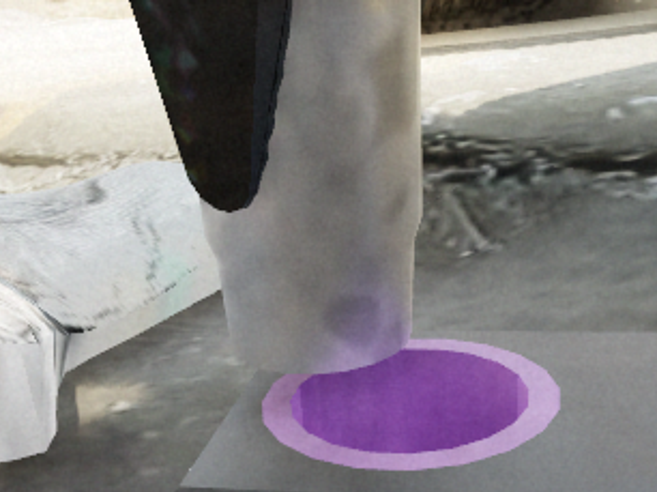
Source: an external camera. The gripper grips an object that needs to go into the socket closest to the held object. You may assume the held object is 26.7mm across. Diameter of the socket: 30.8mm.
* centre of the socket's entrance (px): (408, 395)
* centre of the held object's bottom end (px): (321, 336)
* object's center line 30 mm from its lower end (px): (302, 89)
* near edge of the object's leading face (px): (319, 374)
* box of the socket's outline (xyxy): [291, 348, 528, 453]
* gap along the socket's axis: 6.8 mm
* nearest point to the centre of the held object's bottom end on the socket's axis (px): (406, 346)
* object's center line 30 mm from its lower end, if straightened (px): (299, 88)
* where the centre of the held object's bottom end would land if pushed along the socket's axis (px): (325, 382)
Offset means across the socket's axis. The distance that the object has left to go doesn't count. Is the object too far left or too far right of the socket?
left
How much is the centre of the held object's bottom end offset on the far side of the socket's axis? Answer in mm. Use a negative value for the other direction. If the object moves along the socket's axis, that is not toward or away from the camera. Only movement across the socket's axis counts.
5.8
